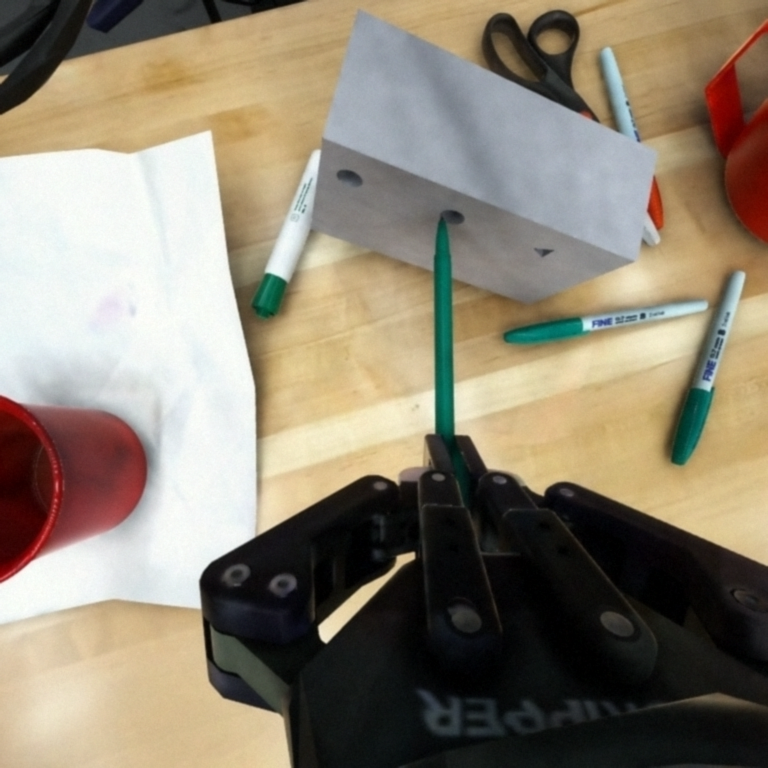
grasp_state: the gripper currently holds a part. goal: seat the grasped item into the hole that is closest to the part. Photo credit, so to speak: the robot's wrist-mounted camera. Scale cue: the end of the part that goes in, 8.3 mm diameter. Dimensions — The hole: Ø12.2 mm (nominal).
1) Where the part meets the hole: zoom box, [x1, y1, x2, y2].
[390, 180, 490, 280]
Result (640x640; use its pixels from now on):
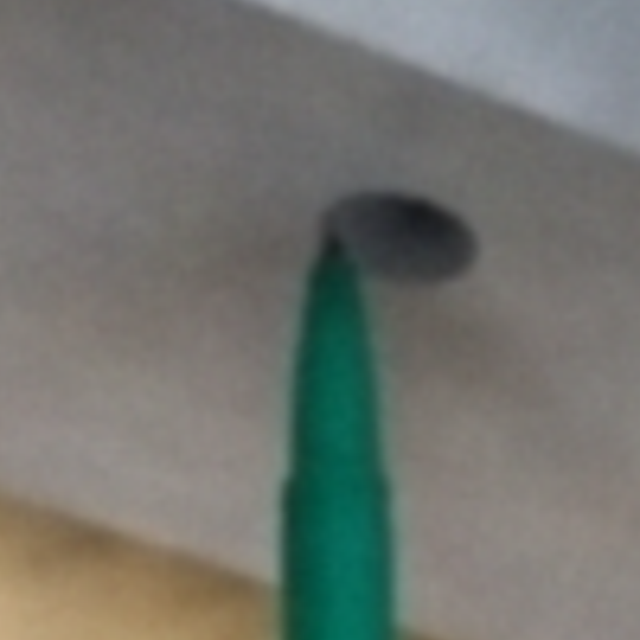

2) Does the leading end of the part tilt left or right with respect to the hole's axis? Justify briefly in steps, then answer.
Leading end at [332, 232]
30 mm back along its center line: [337, 593]
If it were straight, that would be at [242, 604]
The difference has a component of 89.6 px right
At about 13.56 px/mm, that's 89.6 / 13.56 = 6.6 mm
Its tail end leans asin(6.6 / 30) = 13° that way, so its leading end points left
Answer: left

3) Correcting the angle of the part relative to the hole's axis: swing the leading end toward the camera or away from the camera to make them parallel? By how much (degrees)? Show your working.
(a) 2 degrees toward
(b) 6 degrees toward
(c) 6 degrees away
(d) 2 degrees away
If it were straight, the part would be seen about 61° from end-on
It's seen about 55° from end-on
Its tail end leans 61 - 55 = 6° toward the camera, so its leading end points away from the camera
Answer: b

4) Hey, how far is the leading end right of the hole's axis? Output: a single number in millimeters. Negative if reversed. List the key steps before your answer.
Leading end at [332, 232], hole at [397, 239]
Gap along the axis ≈ 0.2 mm
Pushed straight in, it lands at [332, 230]
Its miss has a component of 64.8 px left
Scale that way ≈ 13.25 px/mm
Offset = 64.8 / 13.25 = 4.9 mm
Answer: -4.9

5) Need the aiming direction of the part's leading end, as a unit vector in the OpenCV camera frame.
[0.02, -0.97, 0.22]
